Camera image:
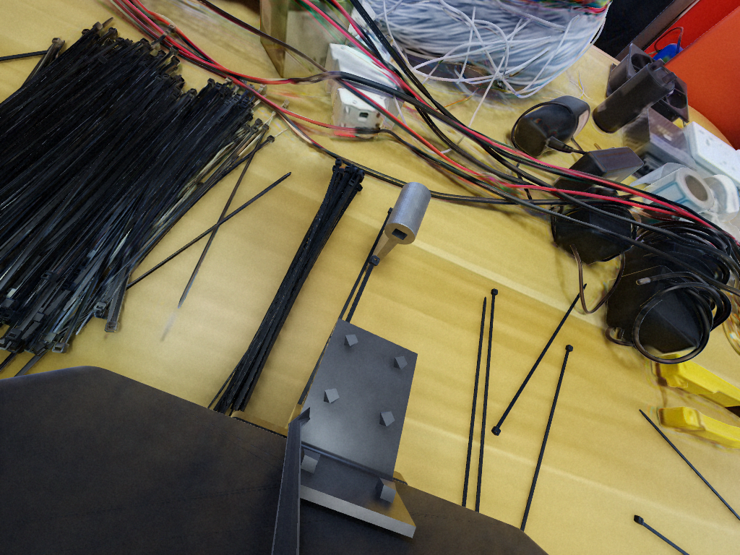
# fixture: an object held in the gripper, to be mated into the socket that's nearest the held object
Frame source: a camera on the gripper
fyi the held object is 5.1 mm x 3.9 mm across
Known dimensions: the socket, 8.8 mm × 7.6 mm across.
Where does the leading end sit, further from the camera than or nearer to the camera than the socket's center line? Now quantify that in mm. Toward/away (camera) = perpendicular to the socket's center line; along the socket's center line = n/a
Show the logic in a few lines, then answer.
Leading end at (375, 256), socket at (399, 234)
Gap along the axis ≈ 20.6 mm
Pushed straight in, it lands at (387, 231)
Its miss has a component of 2.3 px further from the camera
Scale that way ≈ 0.93 px/mm
Offset = 2.3 / 0.93 = 2.5 mm
Answer: further, 2.5 mm
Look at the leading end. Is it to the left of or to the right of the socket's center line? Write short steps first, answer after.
Leading end at (375, 256), socket at (399, 234)
Gap along the axis ≈ 20.6 mm
Pushed straight in, it lands at (387, 231)
Its miss has a component of 12.4 px to the left
Scale that way ≈ 1.57 px/mm
Offset = 12.4 / 1.57 = 7.9 mm
Answer: left
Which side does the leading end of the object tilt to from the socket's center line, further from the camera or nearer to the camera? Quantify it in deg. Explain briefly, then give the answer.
Leading end at (375, 256)
30 mm back along its center line: (357, 300)
If it were straight, that would be at (357, 298)
The difference has a component of 2.7 px further from the camera
At about 0.65 px/mm, that's 2.7 / 0.65 = 4.2 mm
Its rear end leans asin(4.2 / 30) = 8° that way, so its leading end points nearer to the camera
Answer: nearer, 8°
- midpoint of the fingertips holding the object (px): (299, 431)
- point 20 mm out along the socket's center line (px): (388, 259)
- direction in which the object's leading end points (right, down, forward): [0.37, -0.87, 0.32]
